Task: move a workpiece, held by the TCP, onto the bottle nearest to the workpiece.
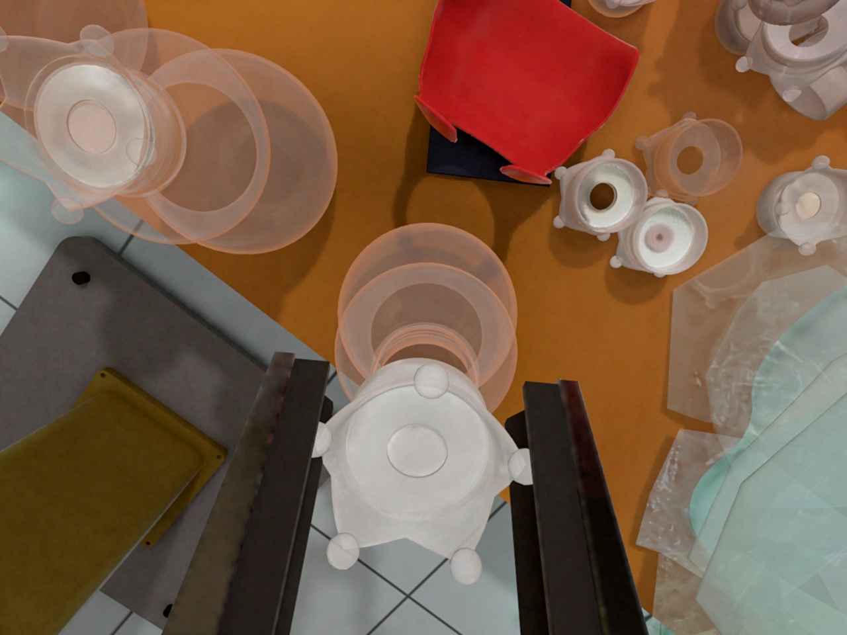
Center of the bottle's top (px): (423, 388)
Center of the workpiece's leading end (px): (418, 424)
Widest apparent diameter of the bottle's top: 107 px
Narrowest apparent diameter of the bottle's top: 97 px
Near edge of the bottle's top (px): (426, 336)
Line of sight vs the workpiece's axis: 26 degrees
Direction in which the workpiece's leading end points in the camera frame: [0.01, -0.23, 0.97]
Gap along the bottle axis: 31.7 mm
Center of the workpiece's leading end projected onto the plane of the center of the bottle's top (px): (420, 380)
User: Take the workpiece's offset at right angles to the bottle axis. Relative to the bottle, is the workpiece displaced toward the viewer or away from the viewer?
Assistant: Toward the viewer
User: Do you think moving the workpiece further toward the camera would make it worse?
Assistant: Yes
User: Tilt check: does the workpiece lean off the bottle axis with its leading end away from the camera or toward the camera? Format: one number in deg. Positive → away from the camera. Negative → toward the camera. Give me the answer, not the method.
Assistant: 1
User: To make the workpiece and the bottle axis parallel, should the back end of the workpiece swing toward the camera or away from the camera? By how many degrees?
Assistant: 1 degree away
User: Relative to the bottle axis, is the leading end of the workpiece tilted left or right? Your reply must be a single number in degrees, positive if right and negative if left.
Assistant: -1
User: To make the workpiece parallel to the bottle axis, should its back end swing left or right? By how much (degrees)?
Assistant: 1 degree left
